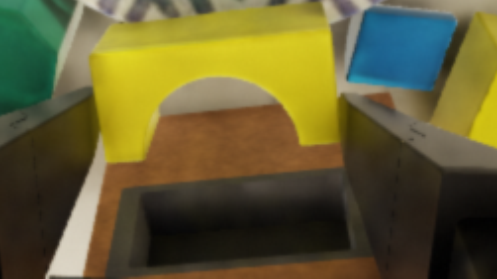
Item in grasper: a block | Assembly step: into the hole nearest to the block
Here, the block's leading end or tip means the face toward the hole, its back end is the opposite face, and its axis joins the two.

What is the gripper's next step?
Tilt the block's back end 12 degrees closer to the camera, pivoting on its leading end. Shift the block 1 mm closer to the camera. Then guide it straight in.

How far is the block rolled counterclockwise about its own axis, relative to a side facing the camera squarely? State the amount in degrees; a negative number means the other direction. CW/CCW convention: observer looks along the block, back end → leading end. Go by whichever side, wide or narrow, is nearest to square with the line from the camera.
-5

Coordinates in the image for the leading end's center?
[224, 131]

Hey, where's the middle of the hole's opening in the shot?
[239, 218]

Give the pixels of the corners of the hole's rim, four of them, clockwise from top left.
[139, 192], [341, 173], [357, 249], [128, 268]

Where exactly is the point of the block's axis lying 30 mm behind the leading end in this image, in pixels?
[210, 26]

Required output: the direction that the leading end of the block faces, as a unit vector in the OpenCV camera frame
[0.14, 0.96, 0.23]

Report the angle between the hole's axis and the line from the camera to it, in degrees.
48 degrees

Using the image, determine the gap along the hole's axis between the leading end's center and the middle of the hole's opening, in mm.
30 mm

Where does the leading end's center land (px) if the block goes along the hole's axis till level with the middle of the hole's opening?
[238, 217]

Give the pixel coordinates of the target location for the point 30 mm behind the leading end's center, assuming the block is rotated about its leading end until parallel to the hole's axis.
[208, 36]
